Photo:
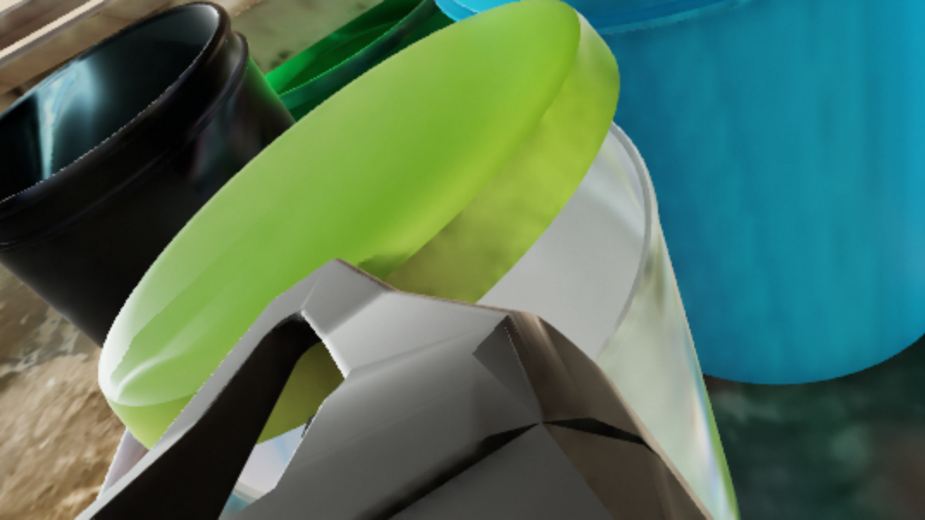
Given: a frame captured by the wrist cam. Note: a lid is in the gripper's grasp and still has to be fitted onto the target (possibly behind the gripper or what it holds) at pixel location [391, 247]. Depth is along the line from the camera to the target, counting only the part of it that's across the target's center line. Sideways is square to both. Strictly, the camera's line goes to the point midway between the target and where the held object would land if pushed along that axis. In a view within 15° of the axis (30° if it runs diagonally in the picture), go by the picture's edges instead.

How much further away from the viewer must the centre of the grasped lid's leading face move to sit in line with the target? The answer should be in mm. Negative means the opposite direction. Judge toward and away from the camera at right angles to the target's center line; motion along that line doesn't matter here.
3
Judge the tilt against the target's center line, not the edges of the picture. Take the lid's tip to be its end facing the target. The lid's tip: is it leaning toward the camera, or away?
toward
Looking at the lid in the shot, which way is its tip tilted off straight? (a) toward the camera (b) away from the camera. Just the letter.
a
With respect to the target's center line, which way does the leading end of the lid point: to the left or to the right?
Right
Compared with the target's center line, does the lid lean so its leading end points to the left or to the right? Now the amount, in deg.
Right, 5°
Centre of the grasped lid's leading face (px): (358,202)
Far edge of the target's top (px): (322,146)
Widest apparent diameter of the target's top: 539 px
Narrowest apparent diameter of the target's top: 356 px
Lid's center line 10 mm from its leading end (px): (334,172)
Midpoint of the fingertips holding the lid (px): (338,317)
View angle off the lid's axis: 71°
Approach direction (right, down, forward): [0.43, 0.73, 0.54]
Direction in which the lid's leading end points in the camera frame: [0.57, 0.75, 0.32]
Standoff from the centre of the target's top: 19 mm
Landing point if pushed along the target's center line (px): (393,253)
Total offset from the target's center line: 3 mm
